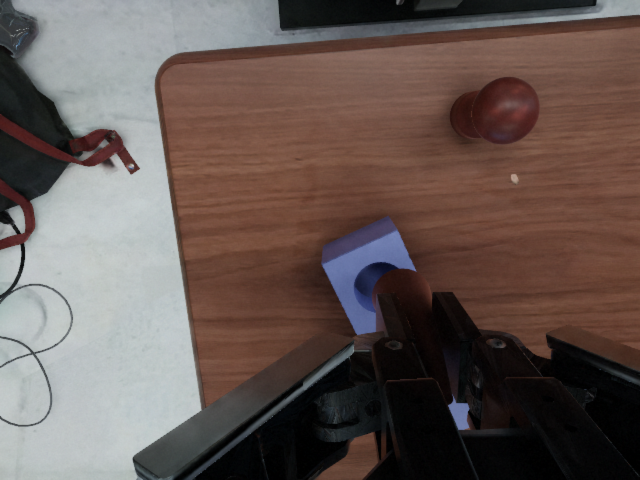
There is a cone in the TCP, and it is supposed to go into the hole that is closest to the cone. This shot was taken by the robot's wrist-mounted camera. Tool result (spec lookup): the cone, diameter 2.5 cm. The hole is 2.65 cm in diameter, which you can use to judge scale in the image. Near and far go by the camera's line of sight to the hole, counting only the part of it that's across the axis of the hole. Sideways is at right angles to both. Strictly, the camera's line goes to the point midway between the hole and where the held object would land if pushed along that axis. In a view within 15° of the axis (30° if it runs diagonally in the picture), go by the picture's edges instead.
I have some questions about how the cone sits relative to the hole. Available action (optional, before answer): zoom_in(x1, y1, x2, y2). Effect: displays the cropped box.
zoom_in(250, 170, 540, 460)
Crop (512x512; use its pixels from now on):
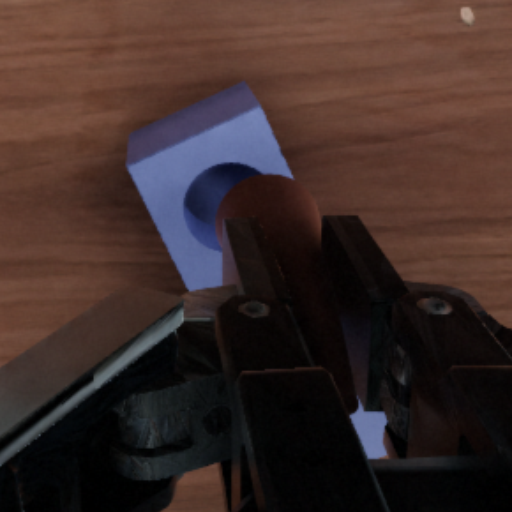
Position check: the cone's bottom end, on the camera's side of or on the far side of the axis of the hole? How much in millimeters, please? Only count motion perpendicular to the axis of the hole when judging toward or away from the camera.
camera's side, 5.0 mm
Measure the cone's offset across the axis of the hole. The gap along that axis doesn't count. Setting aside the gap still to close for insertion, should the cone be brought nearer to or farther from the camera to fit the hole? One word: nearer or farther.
farther
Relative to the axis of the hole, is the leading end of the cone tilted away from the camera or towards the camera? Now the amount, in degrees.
towards, 1.1°
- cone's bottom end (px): (267, 223)
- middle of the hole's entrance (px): (230, 208)
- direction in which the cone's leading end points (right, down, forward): [0.01, -0.24, 0.97]
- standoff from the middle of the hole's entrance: 32.0 mm
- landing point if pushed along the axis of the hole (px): (250, 183)
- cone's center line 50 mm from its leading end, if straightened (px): (307, 320)
